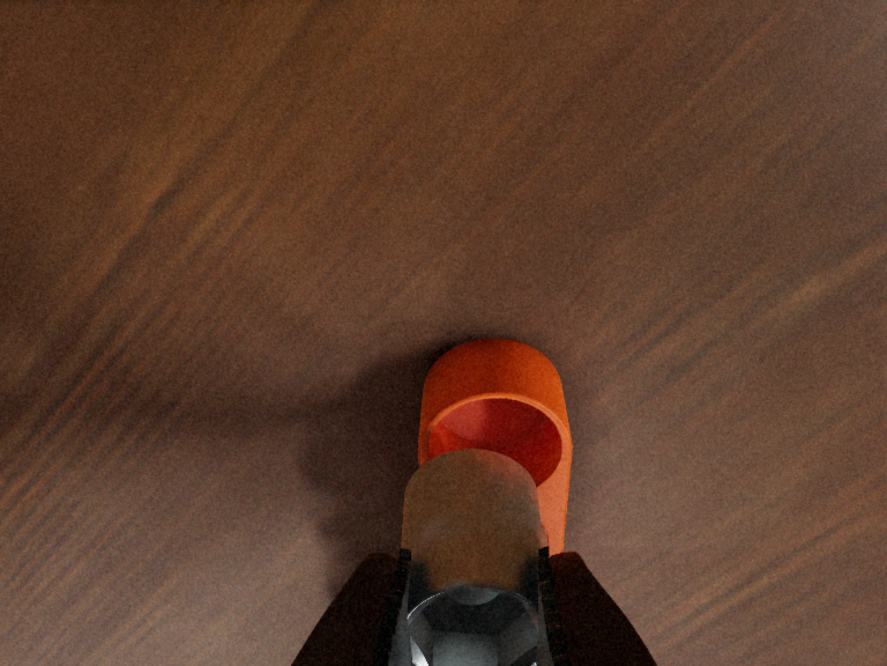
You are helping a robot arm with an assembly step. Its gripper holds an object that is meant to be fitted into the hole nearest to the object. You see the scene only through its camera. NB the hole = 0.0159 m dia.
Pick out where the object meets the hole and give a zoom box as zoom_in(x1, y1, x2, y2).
zoom_in(330, 296, 700, 666)
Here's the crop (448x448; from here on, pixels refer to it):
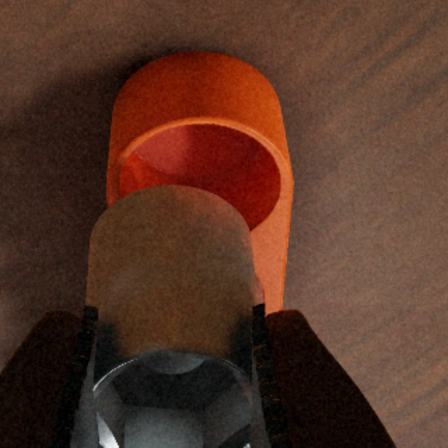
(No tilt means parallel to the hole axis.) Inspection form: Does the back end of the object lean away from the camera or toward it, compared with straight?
The back end leans 3° toward the camera.
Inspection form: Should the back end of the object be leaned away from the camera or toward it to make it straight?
The back end should be leaned 3° away from the camera.
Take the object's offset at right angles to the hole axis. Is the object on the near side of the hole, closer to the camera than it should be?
No
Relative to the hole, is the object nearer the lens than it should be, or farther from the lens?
Farther
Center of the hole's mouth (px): (199, 186)
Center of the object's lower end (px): (170, 244)
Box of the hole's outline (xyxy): [119, 125, 279, 243]
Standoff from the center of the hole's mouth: 0.0049 m
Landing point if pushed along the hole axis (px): (170, 209)
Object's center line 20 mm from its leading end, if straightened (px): (172, 416)
